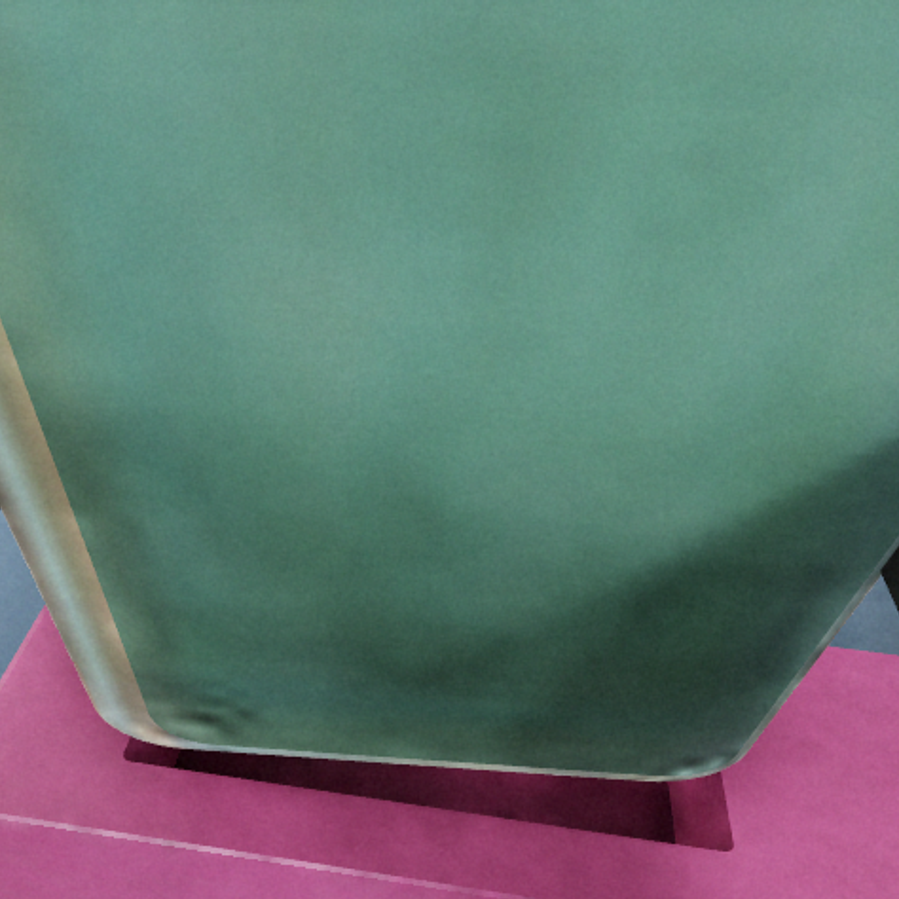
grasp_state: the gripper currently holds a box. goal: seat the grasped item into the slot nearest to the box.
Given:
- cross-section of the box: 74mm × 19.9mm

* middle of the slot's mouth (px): (428, 727)
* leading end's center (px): (416, 692)
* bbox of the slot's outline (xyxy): [120, 624, 735, 853]
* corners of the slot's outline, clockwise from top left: (178, 624), (707, 696), (735, 853), (120, 760)
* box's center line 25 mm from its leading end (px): (428, 576)
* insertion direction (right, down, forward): [-0.04, 0.77, 0.64]
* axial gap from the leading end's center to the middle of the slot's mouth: 7 mm
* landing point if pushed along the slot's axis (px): (413, 722)

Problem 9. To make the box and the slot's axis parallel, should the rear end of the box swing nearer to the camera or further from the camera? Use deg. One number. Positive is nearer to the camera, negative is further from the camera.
-6.2

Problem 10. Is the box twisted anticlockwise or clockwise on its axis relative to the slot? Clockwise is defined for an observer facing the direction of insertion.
anticlockwise
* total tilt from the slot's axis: 6.2°
